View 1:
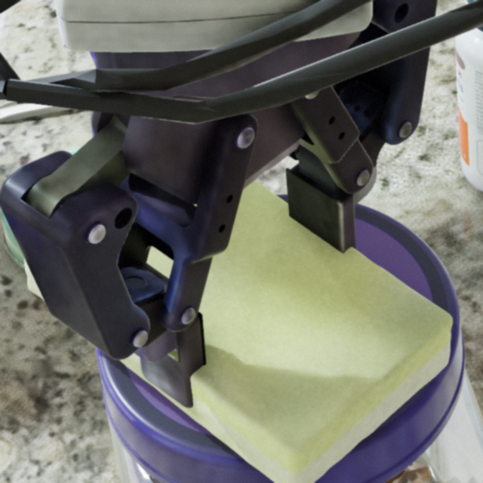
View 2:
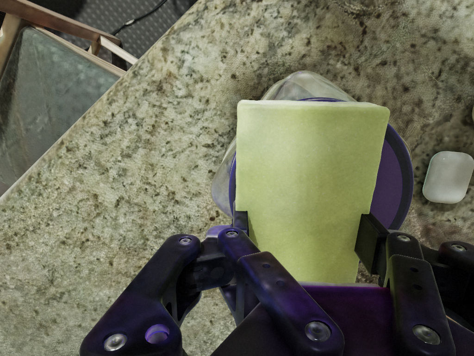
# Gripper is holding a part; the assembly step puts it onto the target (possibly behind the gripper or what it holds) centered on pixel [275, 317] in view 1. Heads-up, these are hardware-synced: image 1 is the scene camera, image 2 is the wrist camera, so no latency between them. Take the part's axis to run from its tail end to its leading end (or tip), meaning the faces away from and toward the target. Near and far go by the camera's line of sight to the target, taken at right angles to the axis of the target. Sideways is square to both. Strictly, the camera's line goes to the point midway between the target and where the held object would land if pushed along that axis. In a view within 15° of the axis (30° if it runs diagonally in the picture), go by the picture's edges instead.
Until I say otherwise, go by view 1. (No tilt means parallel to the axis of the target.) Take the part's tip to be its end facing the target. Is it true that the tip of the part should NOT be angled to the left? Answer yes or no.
yes
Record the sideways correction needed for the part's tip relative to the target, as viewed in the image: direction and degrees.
Right, 4.9°
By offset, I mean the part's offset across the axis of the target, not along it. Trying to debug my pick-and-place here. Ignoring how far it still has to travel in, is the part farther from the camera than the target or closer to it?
Closer
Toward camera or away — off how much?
11 mm toward the camera.
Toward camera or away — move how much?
11 mm away from the camera.
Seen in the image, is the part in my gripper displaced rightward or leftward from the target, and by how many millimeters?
Leftward, 13 mm
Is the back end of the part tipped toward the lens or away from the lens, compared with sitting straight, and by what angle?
Toward the lens, 3.3°
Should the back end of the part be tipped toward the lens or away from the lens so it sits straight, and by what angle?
Away from the lens, 3.3°
